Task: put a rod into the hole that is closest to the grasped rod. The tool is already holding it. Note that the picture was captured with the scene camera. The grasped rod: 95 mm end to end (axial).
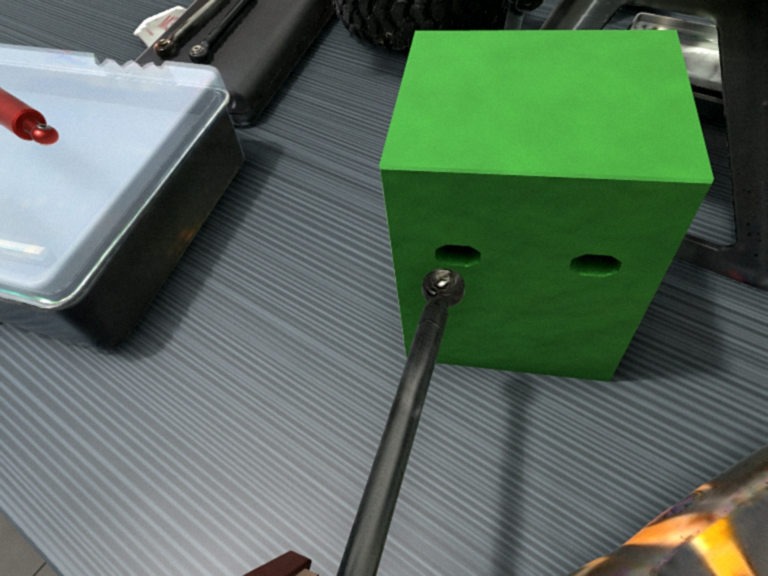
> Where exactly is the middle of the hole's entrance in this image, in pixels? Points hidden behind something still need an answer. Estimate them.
[457, 255]

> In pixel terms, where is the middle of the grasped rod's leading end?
[447, 273]

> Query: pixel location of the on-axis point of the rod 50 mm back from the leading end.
[385, 472]

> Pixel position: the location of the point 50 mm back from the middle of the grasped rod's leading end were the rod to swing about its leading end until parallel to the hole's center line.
[417, 495]

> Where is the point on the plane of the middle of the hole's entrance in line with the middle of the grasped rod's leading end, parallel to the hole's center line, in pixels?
[450, 252]

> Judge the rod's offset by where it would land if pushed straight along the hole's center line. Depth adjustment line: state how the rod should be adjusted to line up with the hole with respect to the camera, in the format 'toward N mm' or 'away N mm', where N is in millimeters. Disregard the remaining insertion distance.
away 1 mm

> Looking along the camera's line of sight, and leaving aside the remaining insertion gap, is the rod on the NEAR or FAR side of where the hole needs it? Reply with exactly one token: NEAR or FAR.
NEAR

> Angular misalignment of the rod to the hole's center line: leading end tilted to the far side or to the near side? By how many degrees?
far side, 8°

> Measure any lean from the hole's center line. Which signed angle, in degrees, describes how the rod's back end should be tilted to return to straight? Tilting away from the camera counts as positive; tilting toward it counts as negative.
+8°

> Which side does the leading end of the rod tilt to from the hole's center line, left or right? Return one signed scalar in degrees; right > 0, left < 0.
7

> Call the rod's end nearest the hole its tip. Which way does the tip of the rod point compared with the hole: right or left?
Right
